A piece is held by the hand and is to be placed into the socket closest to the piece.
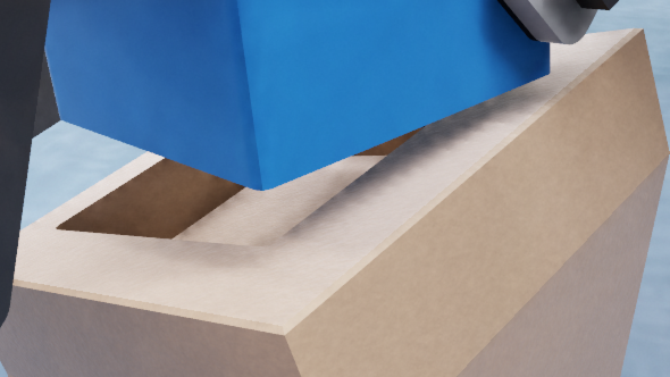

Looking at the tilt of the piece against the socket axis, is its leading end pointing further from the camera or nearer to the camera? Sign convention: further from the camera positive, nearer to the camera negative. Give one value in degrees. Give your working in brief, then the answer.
If it were straight, the piece would be seen about 76° from end-on
It's seen about 74° from end-on
Its tail end leans 76 - 74 = 2° nearer to the camera, so its leading end points further from the camera
Answer: 2
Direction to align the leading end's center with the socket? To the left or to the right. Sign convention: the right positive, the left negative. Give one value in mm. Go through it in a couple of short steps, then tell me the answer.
Leading end at (293, 96), socket at (265, 153)
Gap along the axis ≈ 12.1 mm
Pushed straight in, it lands at (315, 157)
Its miss has a component of 45.1 px to the right
Scale that way ≈ 5.26 px/mm
Offset = 45.1 / 5.26 = 8.6 mm
Answer: -8.6
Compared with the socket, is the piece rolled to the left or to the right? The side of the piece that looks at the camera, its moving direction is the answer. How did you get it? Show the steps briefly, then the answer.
Across its leading end, its midline runs from (143, 150) to (417, 52)
Matched to the socket, that would run from (159, 154) to (401, 50)
So it's rolled about 8° to the left
Answer: left
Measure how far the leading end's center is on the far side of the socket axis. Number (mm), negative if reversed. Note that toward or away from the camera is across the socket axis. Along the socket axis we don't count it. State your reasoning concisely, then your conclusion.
Leading end at (293, 96), socket at (265, 153)
Gap along the axis ≈ 12.1 mm
Pushed straight in, it lands at (315, 157)
Its miss has a component of 21.2 px nearer to the camera
Scale that way ≈ 1.58 px/mm
Offset = 21.2 / 1.58 = 13.4 mm
Answer: -13.4
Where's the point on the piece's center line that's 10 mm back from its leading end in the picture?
(286, 41)
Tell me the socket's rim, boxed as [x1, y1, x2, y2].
[52, 71, 496, 247]
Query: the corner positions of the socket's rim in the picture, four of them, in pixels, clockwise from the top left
(52, 229), (264, 94), (496, 71), (267, 247)
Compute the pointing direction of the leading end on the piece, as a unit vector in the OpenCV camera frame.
[0.14, 0.90, 0.42]
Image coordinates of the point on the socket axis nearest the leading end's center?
(244, 97)
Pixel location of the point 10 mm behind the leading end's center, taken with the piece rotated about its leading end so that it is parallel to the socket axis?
(274, 44)
